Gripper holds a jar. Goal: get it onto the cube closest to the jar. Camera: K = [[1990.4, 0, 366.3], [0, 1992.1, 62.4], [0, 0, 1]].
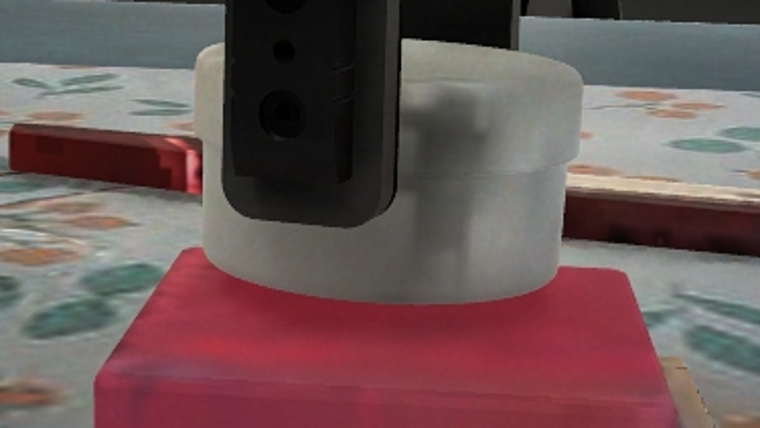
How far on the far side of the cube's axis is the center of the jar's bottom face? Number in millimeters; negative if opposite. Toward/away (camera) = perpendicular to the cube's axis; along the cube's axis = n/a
14.7

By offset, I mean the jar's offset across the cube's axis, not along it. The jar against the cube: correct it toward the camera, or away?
toward the camera

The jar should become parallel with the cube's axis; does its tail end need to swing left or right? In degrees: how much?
1.1° left

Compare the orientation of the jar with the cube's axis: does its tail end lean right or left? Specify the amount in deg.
1.1° right

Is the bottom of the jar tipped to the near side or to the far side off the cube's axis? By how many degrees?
1.2° to the near side

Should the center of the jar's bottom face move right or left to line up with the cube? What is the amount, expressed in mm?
2.7 mm right

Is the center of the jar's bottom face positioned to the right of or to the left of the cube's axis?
left

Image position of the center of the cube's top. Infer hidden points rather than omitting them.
(397, 314)

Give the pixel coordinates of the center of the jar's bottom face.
(379, 263)

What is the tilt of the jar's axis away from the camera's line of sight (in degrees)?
77.0

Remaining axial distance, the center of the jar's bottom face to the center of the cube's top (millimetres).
3.5 mm

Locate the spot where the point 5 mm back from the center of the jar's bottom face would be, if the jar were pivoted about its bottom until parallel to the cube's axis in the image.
(380, 229)

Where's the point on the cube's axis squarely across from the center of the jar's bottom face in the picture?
(397, 290)

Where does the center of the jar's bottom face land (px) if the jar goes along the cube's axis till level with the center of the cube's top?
(378, 286)
